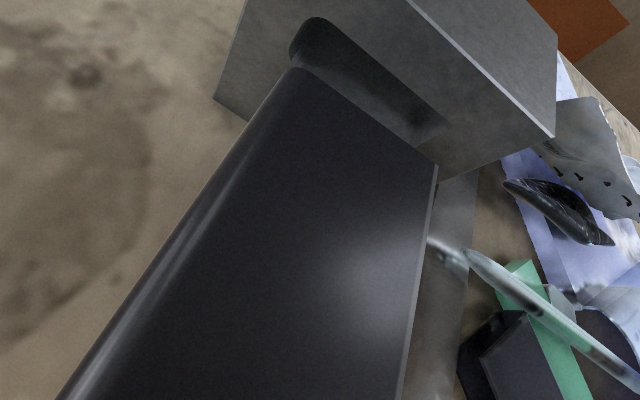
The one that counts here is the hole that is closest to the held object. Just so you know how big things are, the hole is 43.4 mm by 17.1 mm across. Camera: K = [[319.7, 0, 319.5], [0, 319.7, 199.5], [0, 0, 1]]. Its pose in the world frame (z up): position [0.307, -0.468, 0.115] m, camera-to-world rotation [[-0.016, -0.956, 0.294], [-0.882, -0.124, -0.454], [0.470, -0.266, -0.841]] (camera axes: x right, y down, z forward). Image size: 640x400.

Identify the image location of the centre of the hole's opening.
[367, 91]

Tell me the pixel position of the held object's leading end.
[351, 134]

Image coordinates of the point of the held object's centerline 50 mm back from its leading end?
[267, 340]

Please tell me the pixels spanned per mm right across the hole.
4.0

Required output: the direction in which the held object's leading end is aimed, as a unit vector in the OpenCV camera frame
[0.32, -0.77, 0.56]

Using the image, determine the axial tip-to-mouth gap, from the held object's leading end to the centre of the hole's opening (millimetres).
11.8 mm

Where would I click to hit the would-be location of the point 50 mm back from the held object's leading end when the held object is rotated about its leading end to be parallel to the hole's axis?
[261, 341]

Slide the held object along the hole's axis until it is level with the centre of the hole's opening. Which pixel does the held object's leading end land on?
[365, 102]

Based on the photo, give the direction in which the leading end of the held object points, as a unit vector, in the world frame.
[0.89, -0.44, -0.11]

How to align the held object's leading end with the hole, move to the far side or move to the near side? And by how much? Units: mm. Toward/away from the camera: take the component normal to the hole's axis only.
near side, 3.6 mm

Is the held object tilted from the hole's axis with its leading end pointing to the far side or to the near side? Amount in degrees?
far side, 7 degrees

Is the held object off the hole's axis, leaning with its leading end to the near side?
no

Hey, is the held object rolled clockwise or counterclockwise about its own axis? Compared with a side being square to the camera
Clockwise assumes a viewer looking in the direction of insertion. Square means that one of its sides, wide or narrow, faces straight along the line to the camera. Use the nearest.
clockwise

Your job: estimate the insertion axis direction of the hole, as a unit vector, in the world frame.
[0.91, -0.42, 0.00]

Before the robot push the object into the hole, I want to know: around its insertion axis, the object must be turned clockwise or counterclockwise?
Clockwise

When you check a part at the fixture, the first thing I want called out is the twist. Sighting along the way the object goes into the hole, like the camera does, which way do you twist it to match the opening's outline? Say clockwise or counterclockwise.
clockwise

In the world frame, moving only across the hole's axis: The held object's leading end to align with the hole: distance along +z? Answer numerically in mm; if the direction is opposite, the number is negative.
3.1

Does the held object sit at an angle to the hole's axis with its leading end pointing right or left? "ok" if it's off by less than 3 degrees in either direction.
ok

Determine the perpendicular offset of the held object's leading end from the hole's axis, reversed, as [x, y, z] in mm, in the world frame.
[0.7, 1.6, 3.1]

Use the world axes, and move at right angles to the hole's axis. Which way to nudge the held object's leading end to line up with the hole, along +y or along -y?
+y
